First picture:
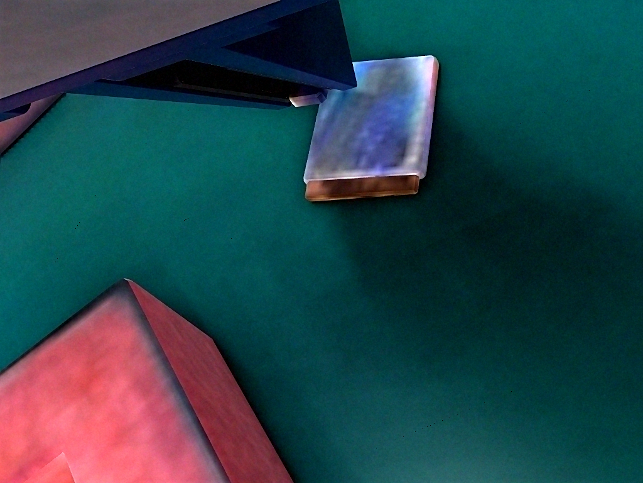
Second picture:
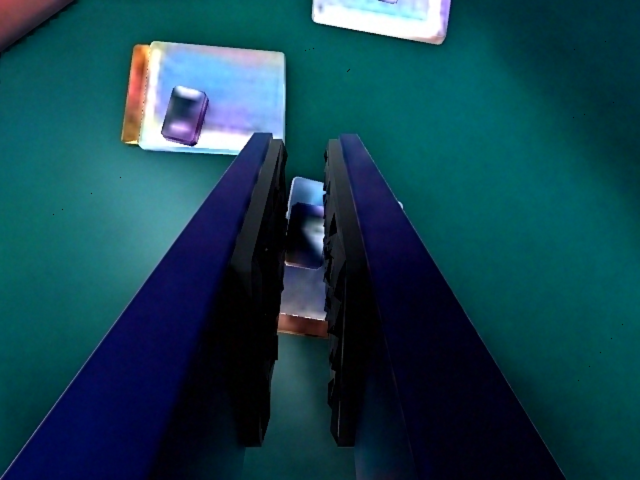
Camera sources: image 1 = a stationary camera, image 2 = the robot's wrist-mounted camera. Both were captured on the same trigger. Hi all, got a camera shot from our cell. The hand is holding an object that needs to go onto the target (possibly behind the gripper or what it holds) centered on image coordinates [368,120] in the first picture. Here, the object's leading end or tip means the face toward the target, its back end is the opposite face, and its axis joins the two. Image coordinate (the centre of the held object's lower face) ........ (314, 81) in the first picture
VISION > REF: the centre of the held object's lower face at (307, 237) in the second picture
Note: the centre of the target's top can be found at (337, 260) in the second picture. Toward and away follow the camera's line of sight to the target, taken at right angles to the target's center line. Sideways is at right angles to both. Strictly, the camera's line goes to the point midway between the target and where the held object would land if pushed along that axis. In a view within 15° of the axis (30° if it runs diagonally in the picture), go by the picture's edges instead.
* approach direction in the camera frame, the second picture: [-0.07, 0.11, 0.99]
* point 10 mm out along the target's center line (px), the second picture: (342, 257)

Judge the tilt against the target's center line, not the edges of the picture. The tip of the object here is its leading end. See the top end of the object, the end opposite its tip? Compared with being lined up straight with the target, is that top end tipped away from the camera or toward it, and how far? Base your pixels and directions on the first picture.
Away from the camera, 3 degrees.

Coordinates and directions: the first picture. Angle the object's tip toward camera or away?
away

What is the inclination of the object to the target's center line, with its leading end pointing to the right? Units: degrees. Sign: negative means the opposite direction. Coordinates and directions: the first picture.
+1
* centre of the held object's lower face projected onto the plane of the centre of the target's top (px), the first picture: (336, 114)
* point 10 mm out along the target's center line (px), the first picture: (352, 95)

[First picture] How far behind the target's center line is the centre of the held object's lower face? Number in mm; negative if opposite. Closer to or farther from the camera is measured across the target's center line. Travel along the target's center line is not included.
+7

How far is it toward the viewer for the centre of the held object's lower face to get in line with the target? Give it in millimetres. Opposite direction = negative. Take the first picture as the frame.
+7
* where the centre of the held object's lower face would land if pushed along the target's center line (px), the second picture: (304, 243)

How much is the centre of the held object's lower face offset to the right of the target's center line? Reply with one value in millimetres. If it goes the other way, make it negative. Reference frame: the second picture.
-8
